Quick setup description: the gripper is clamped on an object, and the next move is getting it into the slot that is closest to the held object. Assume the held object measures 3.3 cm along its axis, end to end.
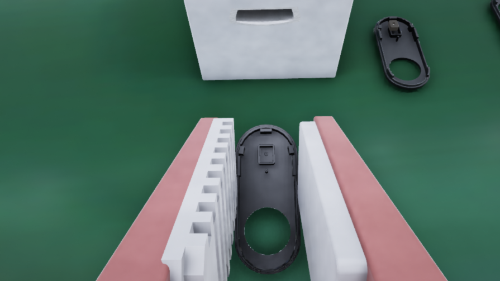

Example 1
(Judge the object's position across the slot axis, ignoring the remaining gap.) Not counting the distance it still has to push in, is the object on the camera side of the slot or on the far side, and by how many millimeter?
On the far side, 3 mm.
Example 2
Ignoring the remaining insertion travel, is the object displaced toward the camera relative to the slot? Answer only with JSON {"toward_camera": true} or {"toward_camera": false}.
{"toward_camera": false}
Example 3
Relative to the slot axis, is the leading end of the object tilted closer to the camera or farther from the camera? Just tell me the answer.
Closer
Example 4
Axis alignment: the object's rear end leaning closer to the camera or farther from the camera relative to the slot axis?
Farther
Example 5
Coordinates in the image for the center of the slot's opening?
[264, 17]
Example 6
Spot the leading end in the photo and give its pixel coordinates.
[265, 124]
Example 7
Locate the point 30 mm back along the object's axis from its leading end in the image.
[267, 260]
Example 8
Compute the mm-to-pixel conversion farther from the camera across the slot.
3.0
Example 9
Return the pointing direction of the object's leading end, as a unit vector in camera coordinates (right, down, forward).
[-0.01, -0.97, 0.23]
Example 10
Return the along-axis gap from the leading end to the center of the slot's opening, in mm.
33 mm
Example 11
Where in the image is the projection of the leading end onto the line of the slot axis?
[266, 116]
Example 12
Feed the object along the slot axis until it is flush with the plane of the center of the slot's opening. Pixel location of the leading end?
[264, 26]
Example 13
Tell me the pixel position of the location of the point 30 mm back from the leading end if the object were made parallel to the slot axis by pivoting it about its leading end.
[268, 257]
